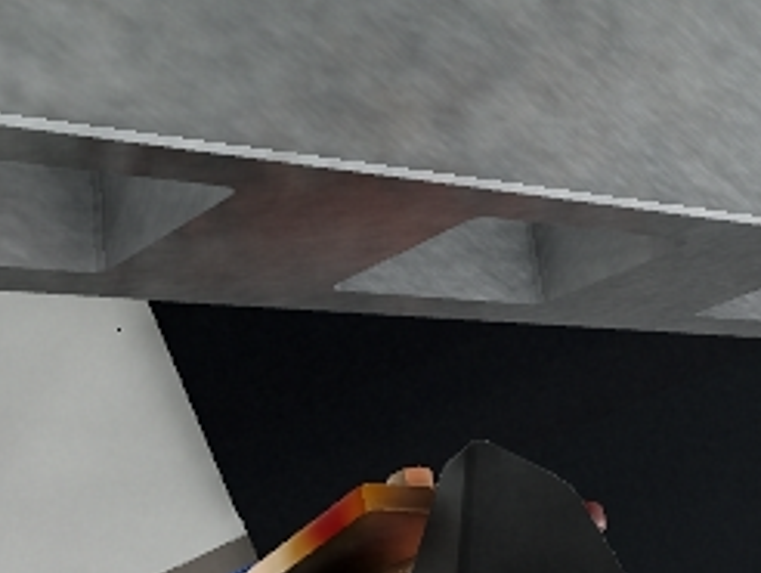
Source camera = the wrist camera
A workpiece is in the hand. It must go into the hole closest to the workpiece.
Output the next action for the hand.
Swing the workpiece's tail end 4 deg to the left and 13 deg further from the camera, pivoting on its leading end. Move the workpiece 11.5 mm to the right. Then push it straight in.
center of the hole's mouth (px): (512, 265)
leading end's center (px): (409, 476)
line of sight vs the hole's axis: 75 deg
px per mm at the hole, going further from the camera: 2.9
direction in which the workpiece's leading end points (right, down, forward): [-0.20, -0.79, 0.57]
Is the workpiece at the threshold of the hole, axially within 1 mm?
no
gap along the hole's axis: 17.2 mm
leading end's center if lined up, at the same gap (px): (541, 457)
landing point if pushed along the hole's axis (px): (386, 282)
